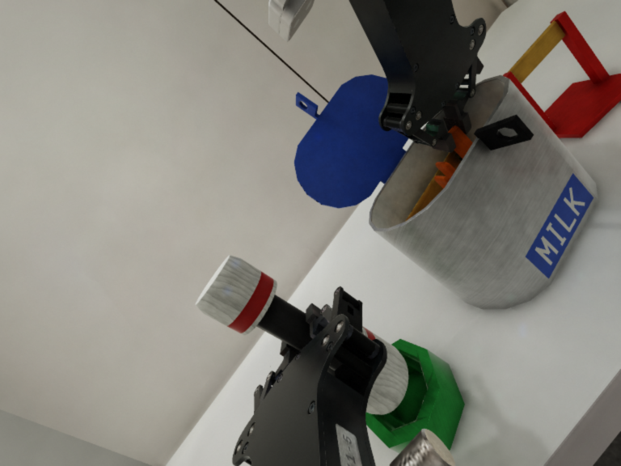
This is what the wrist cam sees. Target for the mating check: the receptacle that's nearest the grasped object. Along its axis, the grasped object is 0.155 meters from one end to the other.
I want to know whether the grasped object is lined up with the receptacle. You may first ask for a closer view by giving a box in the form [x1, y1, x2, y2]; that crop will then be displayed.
[120, 86, 500, 466]
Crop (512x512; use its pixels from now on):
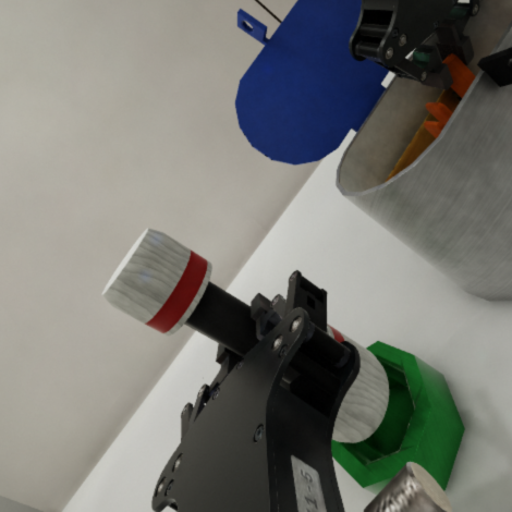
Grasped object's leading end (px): (355, 395)
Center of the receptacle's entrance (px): (371, 405)
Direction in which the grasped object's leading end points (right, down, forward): [0.78, 0.57, 0.27]
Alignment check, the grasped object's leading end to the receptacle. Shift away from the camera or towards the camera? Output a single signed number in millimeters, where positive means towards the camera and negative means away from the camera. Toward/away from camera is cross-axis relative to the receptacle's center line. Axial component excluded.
-3.6
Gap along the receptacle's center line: 16.6 mm
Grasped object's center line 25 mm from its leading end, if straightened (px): (324, 376)
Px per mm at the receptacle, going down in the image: 1.7
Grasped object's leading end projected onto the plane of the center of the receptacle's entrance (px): (375, 407)
